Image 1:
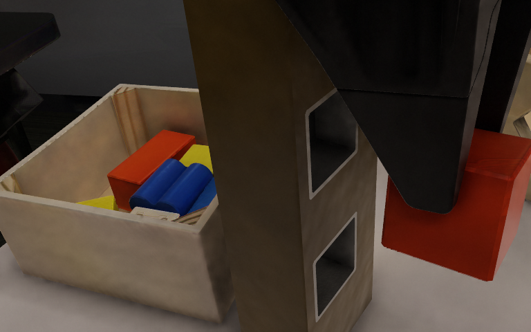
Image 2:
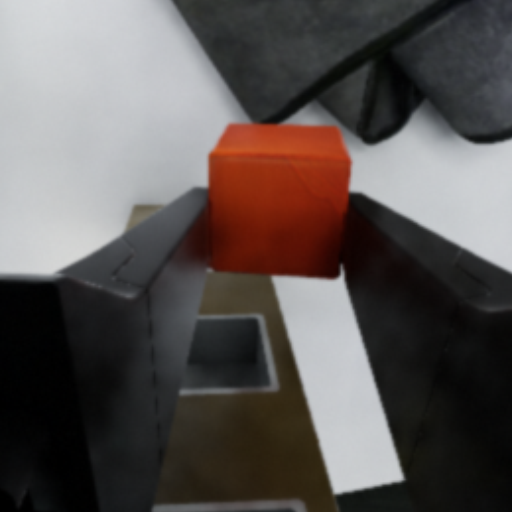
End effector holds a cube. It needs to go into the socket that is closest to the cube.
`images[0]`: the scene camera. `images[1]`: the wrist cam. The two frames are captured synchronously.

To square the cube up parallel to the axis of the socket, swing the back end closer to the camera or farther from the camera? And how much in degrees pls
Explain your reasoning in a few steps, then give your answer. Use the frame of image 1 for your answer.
If it were straight, the cube would be seen about 74° from end-on
It's seen about 73° from end-on
Its back end leans 74 - 73 = 1° closer to the camera, so its leading end points farther from the camera
So: 1° farther

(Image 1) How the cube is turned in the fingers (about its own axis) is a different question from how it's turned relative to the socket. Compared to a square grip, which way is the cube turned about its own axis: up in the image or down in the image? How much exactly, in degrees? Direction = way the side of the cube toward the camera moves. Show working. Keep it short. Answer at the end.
Across its leading end, its midline runs from [400, 224] to [411, 133]
Square in the fingers, that would run from [402, 222] to [409, 134]
So it's rolled about 6° up in the image
So: 6° up

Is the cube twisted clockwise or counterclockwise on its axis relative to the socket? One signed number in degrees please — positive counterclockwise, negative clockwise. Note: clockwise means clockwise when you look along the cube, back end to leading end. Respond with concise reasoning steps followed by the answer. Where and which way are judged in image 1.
Across its leading end, its midline runs from [400, 224] to [411, 133]
Matched to the socket, that would run from [403, 220] to [407, 136]
So it's rolled about 11° clockwise
So: -11

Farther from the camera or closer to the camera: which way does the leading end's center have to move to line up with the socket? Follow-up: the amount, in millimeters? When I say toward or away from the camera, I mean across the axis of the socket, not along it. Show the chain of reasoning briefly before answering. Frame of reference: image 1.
Image 1: leading end at [405, 180], socket at [334, 134]
Image 2: leading end at [275, 248], socket at [208, 349]
Let g be the gap along the axis, d the offset away from image 1's camera, and s the offset downward in image 1
s ≈ 8.0 mm
In image 1 it looks 22.5 mm out along the axis: 0.9 g + 0.43 d - 0.01 s = 22.5
In image 2 it looks 17.3 mm across the axis (right is positive): -0.82 d + 0.57 s = 17.3
Solving: g = 32.5 mm, d = -15.5 mm
So: 15.5 mm farther

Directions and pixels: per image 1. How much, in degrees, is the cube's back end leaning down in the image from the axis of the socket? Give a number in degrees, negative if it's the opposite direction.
-2

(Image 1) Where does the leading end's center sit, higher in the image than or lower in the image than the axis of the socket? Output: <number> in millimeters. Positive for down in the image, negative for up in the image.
8.0
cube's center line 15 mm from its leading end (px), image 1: [459, 194]
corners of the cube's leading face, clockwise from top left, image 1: [389, 149], [430, 118], [418, 204], [379, 247]
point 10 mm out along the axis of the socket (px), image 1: [361, 141]
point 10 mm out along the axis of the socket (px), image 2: [208, 319]
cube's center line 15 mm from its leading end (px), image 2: [278, 193]
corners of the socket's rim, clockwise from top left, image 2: [156, 319], [258, 317], [271, 386], [146, 390]
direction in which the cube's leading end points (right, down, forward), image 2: [0.00, 0.93, 0.37]
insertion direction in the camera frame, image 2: [0.00, 0.94, 0.34]
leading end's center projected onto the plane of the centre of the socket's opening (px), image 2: [271, 353]
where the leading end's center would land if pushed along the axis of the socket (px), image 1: [307, 152]
